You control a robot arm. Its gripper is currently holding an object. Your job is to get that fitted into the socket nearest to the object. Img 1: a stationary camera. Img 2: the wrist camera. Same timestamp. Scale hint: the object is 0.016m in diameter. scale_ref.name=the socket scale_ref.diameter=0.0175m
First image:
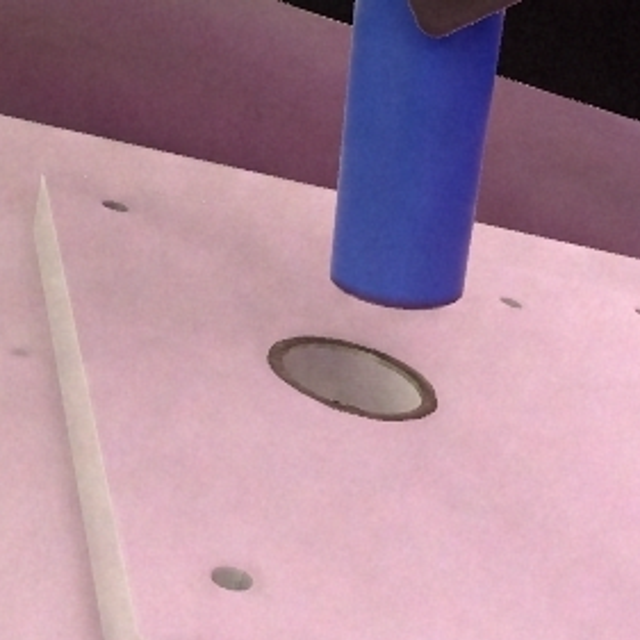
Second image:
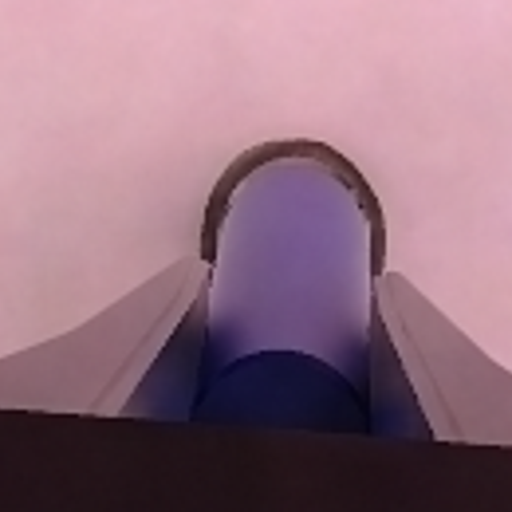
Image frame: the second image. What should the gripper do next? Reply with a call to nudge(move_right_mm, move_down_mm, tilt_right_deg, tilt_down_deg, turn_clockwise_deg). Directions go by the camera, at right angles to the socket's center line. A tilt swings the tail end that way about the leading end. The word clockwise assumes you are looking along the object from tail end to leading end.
nudge(-0.1, 1.6, 1, -10, 0)
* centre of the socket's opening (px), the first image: [354, 377]
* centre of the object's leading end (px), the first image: [396, 287]
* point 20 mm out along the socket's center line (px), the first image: [400, 224]
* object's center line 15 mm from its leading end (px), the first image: [411, 160]
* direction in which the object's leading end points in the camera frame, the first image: [-0.15, 0.86, 0.49]
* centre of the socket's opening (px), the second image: [294, 242]
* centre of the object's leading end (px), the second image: [294, 243]
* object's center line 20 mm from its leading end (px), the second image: [289, 317]
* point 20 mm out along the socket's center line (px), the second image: [293, 273]
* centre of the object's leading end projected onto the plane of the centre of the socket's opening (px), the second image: [295, 226]
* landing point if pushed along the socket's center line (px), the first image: [367, 380]
